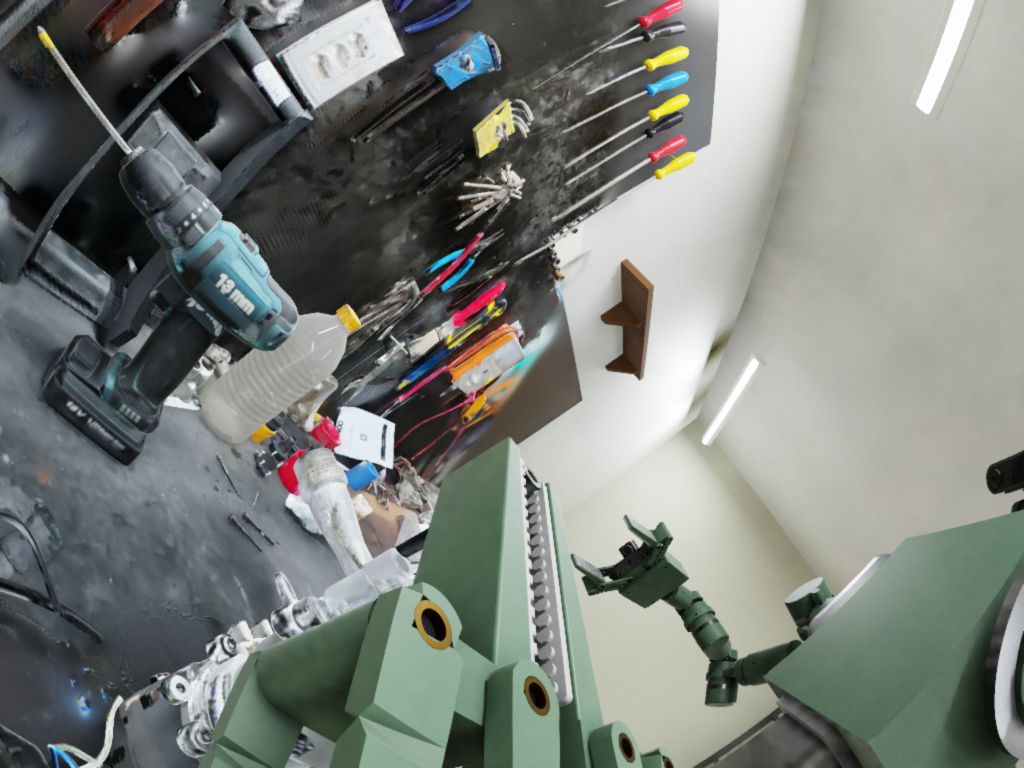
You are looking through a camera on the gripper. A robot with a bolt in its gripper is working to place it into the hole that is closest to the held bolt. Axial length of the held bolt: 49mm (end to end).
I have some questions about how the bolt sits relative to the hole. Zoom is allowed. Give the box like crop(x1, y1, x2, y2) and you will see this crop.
crop(350, 510, 450, 610)
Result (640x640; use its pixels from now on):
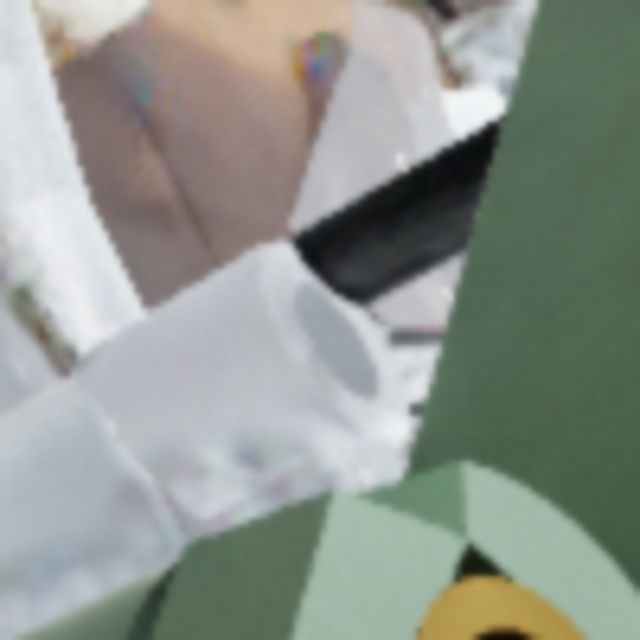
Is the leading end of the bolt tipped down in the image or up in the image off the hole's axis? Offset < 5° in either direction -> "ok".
ok
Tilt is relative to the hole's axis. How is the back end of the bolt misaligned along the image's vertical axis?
Tilted down
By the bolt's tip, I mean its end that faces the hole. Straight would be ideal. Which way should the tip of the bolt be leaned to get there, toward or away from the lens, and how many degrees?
Toward the lens, 15°
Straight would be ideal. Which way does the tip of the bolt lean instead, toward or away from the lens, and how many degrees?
Away from the lens, 15°
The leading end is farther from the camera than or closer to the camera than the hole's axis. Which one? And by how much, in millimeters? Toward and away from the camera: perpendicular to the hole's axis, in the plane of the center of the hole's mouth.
farther, 0.6 mm
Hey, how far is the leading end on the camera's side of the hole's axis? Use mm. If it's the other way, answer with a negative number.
-0.6
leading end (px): [326, 272]
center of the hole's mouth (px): [339, 340]
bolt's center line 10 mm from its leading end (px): [478, 187]
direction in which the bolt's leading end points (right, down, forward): [-0.81, 0.54, 0.21]
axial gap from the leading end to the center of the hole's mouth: 1.1 mm
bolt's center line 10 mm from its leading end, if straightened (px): [491, 168]
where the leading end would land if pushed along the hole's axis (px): [307, 283]
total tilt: 15°
